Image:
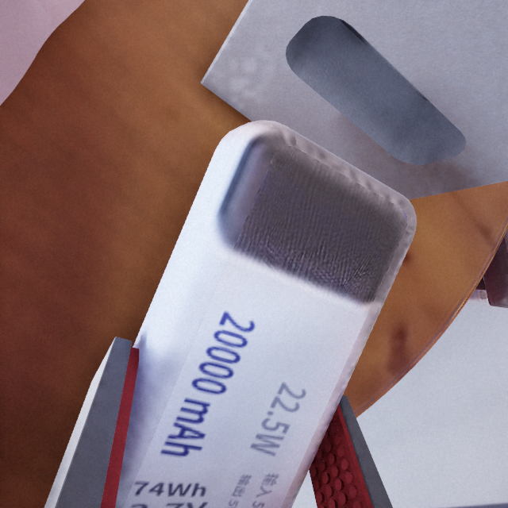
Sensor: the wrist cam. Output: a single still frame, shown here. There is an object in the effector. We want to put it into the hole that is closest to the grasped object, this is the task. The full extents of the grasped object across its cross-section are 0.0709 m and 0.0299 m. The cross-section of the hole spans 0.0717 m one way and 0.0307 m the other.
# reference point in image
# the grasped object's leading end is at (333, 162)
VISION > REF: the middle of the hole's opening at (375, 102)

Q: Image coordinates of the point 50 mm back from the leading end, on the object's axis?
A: (271, 303)

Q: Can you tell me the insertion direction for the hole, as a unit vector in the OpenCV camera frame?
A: [0.43, -0.88, 0.20]

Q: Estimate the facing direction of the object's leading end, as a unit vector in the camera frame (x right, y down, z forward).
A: [0.39, -0.92, -0.05]

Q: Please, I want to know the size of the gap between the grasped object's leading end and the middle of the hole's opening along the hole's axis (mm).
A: 29.8 mm

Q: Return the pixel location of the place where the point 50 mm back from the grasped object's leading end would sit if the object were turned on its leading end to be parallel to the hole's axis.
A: (267, 302)

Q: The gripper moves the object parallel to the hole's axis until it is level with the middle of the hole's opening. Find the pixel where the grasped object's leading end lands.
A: (367, 89)

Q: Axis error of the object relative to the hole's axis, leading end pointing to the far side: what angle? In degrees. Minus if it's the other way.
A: -14

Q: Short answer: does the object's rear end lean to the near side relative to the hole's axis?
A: no

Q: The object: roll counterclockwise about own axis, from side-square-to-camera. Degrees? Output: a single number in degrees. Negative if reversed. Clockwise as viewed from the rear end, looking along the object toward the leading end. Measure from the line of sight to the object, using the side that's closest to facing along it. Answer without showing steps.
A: -29

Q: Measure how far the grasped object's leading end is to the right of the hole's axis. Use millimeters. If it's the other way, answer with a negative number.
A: -4.7

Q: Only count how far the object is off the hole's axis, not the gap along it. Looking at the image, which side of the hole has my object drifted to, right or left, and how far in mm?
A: Left, 4.7 mm

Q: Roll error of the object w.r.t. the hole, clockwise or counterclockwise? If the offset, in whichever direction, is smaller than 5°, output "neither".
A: neither

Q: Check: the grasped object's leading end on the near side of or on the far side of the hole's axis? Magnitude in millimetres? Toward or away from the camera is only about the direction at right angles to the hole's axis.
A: near side, 4.5 mm

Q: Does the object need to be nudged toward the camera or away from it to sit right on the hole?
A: Away from it
